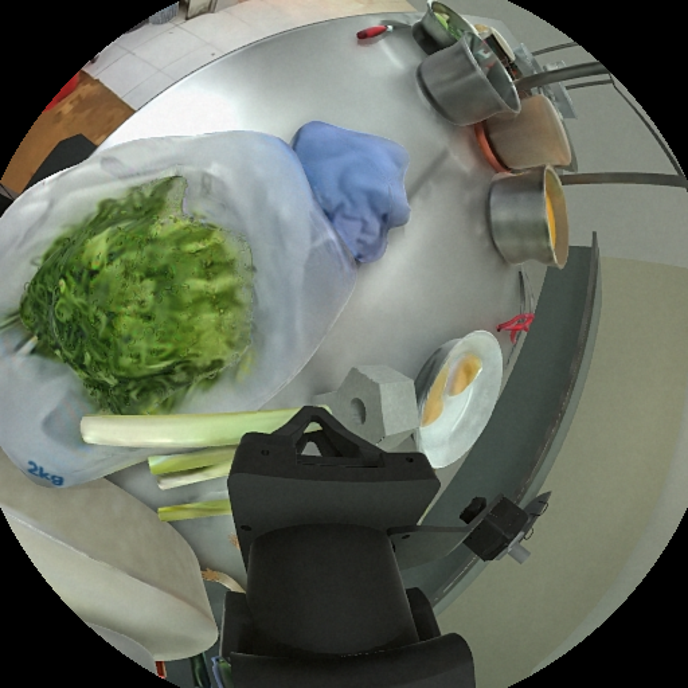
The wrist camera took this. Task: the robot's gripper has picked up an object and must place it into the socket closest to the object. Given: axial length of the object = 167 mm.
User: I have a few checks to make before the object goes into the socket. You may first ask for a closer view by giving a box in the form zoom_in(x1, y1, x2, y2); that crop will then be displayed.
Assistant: zoom_in(230, 320, 410, 500)
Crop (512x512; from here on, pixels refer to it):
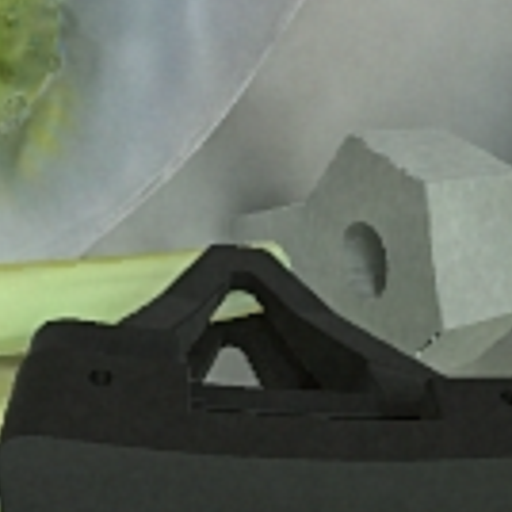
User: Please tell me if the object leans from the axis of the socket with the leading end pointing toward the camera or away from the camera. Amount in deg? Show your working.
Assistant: If it were straight, the object would be seen about 63° from end-on
It's seen about 65° from end-on
Its tail end leans 65 - 63 = 2° away from the camera, so its leading end points toward the camera
Final answer: 2 deg toward
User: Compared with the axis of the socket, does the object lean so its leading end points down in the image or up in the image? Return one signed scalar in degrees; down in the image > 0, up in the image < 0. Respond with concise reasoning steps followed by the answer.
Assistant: Leading end at (281, 274)
50 mm back along its center line: (80, 297)
If it were straight, that would be at (81, 296)
The difference has a component of 0.4 px down in the image
At about 4.47 px/mm, that's 0.4 / 4.47 = 0.1 mm
Its tail end leans asin(0.1 / 50) = 0° that way
Final answer: 0
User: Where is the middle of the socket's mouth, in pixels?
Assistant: (363, 261)
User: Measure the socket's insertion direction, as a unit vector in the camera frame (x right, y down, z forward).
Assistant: [0.86, 0.01, 0.51]
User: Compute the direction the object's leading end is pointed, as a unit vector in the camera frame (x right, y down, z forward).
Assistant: [0.87, 0.00, 0.49]
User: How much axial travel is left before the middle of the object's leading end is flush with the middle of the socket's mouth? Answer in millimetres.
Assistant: 25.6 mm
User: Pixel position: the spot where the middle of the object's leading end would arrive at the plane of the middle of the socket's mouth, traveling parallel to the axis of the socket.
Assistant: (368, 261)
